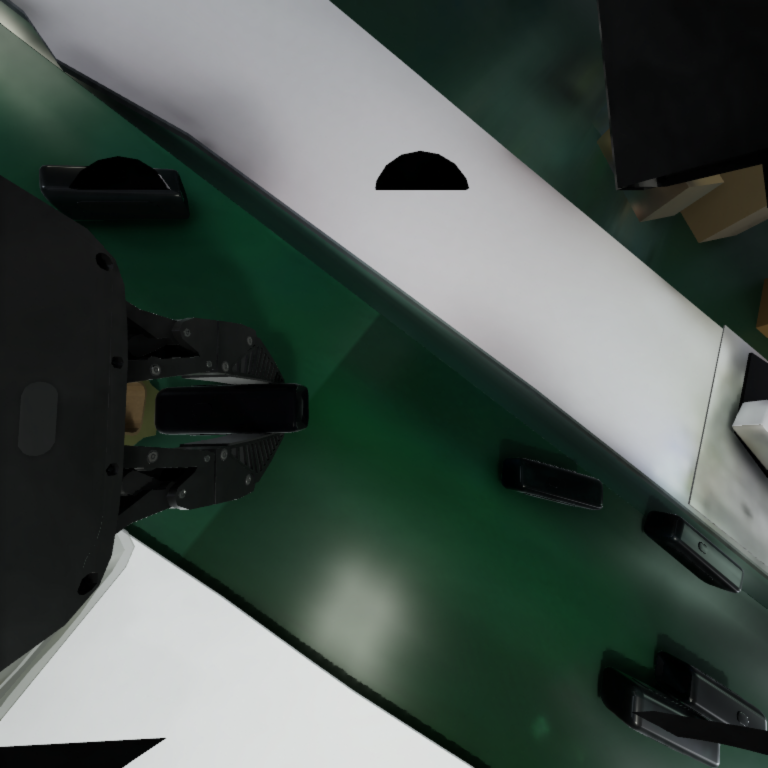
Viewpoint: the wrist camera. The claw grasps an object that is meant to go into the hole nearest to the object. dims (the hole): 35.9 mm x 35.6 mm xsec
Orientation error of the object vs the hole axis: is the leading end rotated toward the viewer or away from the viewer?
away

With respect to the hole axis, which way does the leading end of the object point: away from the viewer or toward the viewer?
away

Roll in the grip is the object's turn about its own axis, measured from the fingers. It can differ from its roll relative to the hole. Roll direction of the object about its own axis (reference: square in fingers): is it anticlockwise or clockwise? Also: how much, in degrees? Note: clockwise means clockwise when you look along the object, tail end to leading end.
0°

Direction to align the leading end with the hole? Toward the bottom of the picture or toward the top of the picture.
up

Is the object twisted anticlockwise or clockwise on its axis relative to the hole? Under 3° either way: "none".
anticlockwise

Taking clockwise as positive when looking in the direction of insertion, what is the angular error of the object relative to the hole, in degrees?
-10°

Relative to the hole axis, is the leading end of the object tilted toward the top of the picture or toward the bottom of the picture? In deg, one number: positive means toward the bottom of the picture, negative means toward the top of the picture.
+1
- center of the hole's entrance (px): (127, 405)
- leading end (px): (171, 410)
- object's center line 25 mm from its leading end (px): (204, 409)
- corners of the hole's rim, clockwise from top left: (114, 372), (146, 385), (139, 433), (103, 429)
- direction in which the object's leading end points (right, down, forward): [-1.00, 0.03, 0.09]
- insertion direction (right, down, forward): [-0.97, 0.00, -0.25]
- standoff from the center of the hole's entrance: 25.6 mm
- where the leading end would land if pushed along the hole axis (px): (127, 411)
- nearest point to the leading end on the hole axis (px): (171, 404)
